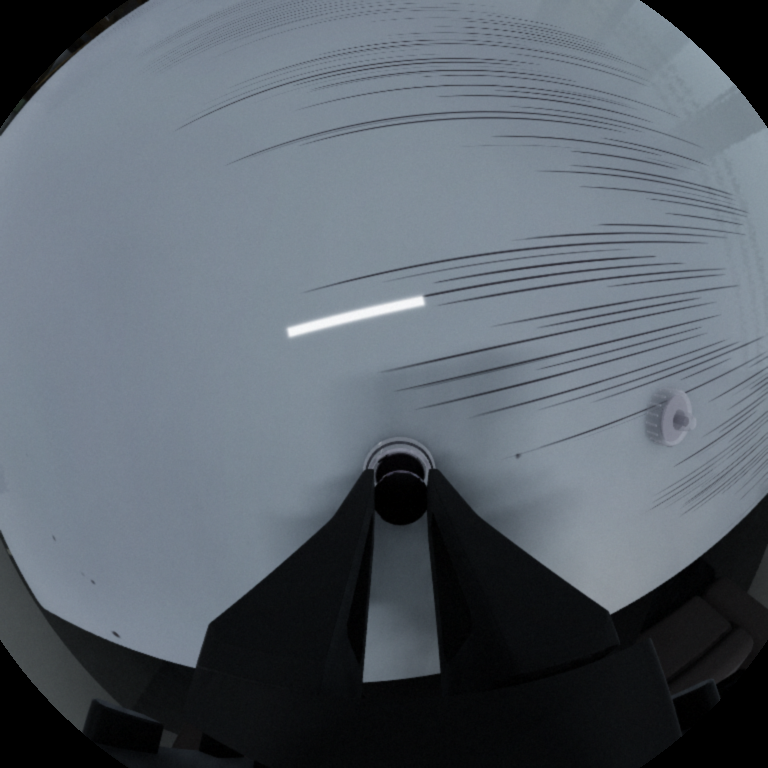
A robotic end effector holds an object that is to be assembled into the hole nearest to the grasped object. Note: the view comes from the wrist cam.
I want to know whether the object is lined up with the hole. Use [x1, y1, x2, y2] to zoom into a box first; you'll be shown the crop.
[340, 410, 470, 540]
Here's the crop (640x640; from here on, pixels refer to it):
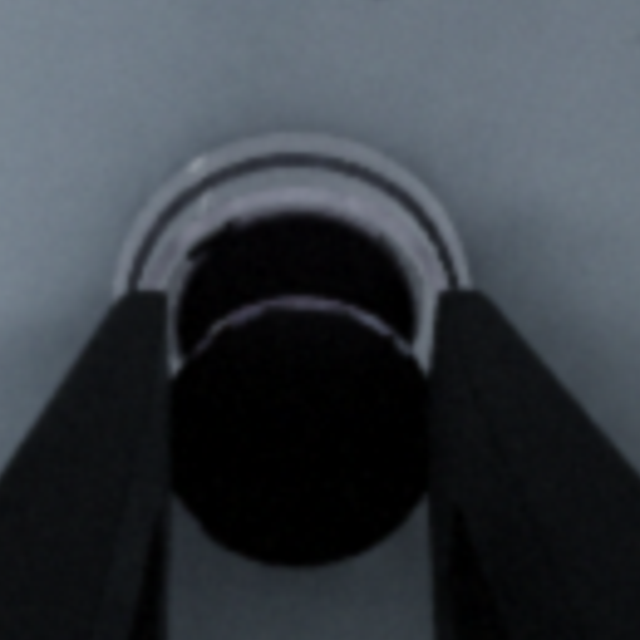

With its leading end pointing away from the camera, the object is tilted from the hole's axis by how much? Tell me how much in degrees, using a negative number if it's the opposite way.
12

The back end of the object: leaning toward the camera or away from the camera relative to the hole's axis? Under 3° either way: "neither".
toward

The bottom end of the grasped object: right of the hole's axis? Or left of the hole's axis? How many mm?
0 mm

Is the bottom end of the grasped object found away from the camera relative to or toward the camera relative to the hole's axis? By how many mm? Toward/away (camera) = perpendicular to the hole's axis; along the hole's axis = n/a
away, 2 mm
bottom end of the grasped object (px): (299, 428)
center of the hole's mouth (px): (295, 338)
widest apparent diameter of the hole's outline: 283 px
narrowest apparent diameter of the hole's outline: 256 px
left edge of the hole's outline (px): (152, 350)
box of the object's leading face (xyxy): [161, 295, 435, 555]
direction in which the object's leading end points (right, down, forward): [0.02, 0.10, 0.99]
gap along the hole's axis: 11 mm
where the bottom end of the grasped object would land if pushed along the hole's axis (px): (293, 366)
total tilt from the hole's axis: 12°
